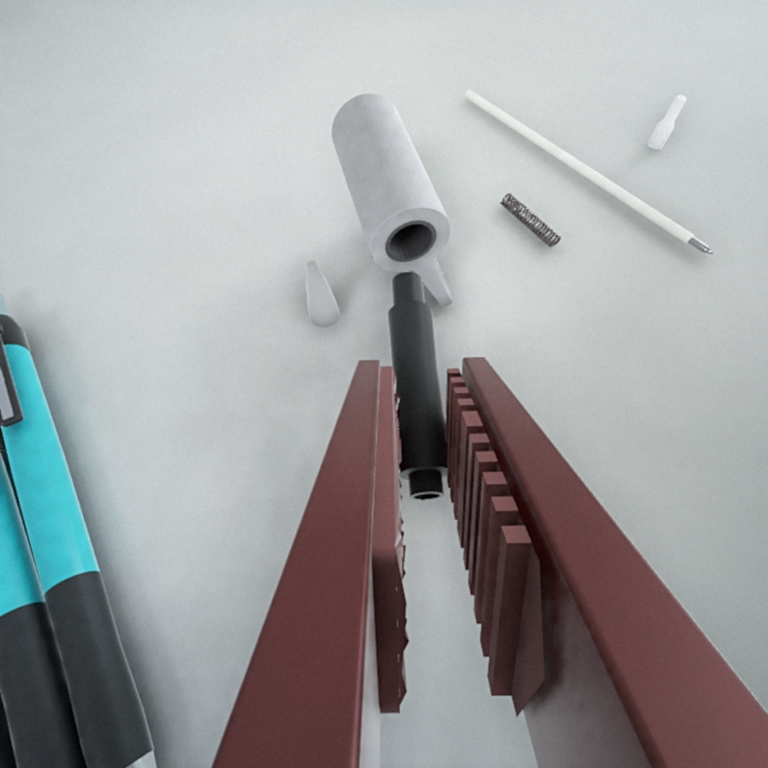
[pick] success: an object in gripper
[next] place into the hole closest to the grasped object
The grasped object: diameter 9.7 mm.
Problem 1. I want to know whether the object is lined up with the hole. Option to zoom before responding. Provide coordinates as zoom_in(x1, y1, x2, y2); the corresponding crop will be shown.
zoom_in(290, 150, 550, 410)
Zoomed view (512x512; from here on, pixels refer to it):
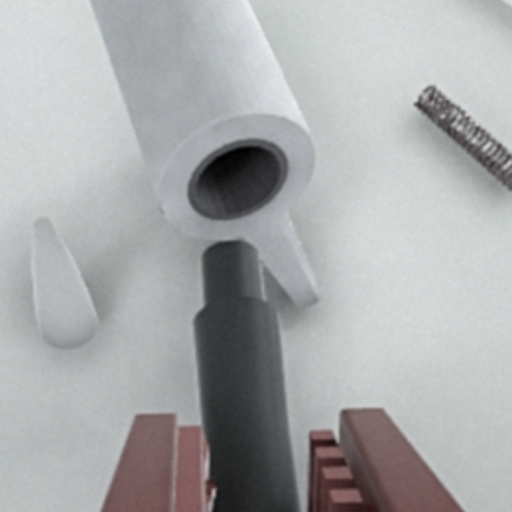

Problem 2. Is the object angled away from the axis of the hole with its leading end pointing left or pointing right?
Right

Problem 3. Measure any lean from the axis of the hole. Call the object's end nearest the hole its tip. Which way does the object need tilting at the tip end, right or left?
Left

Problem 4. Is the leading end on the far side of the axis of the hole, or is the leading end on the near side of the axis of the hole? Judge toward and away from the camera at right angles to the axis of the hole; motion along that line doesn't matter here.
Far side
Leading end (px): (229, 260)
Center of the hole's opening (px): (238, 181)
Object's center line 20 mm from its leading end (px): (244, 410)
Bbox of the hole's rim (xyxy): [194, 145, 280, 215]
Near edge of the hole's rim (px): (226, 150)
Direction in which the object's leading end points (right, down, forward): [-0.05, -0.89, 0.46]
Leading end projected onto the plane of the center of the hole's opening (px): (210, 207)
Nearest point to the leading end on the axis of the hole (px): (259, 234)
